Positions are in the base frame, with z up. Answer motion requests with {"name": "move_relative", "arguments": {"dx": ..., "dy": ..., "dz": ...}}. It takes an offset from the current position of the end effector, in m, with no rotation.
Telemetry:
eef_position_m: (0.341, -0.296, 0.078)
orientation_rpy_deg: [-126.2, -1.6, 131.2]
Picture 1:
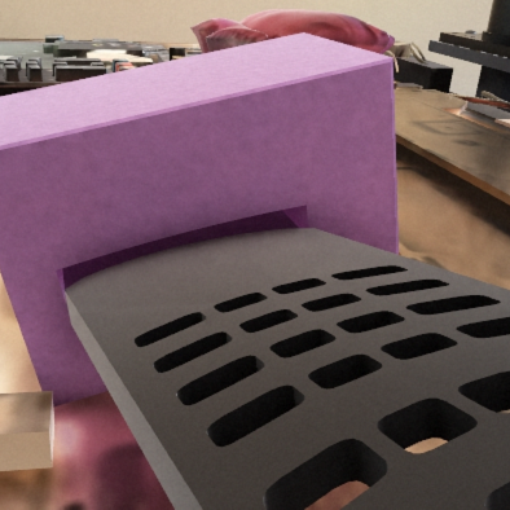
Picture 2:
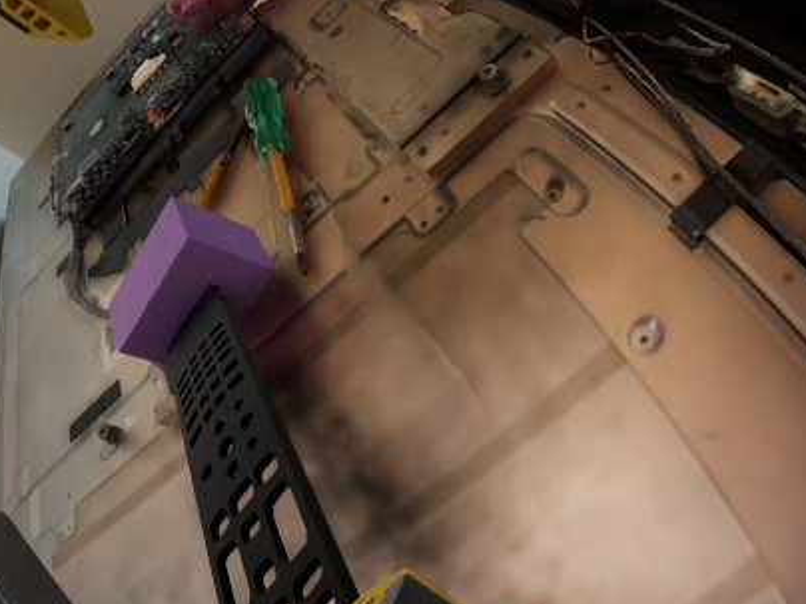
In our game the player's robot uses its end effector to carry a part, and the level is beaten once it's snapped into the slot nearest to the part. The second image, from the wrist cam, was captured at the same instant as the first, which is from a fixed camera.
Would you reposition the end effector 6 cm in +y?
{"name": "move_relative", "arguments": {"dx": 0.000, "dy": 0.060, "dz": 0.000}}
